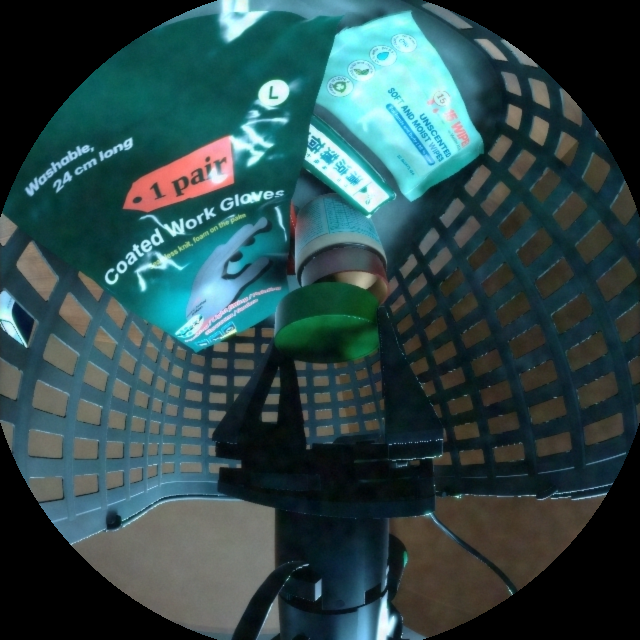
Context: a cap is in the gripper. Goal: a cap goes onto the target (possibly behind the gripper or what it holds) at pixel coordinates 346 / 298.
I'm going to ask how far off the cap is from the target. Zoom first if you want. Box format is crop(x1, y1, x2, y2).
crop(230, 210, 430, 410)
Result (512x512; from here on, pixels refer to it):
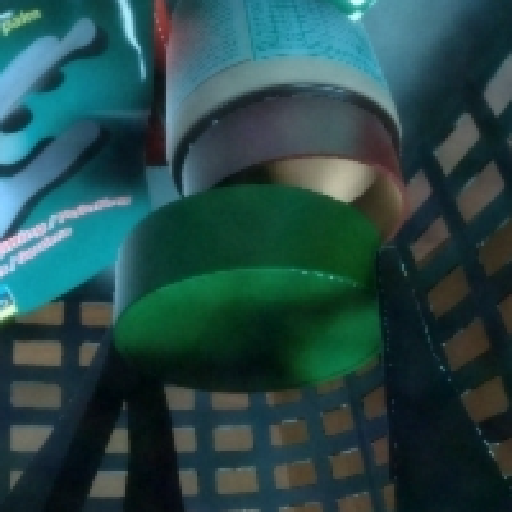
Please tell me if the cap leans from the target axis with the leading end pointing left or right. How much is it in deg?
right, 2.9 degrees
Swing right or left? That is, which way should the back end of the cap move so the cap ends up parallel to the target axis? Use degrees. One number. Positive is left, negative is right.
-2.9
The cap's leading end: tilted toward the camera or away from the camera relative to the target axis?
away
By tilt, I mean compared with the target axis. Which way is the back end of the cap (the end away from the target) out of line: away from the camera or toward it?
Toward it
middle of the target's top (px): [299, 226]
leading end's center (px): [251, 271]
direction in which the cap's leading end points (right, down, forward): [-0.03, -0.86, 0.52]
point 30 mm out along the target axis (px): [316, 331]
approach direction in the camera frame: [-0.09, -0.88, 0.47]
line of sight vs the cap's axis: 57.9 degrees
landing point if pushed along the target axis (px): [246, 232]
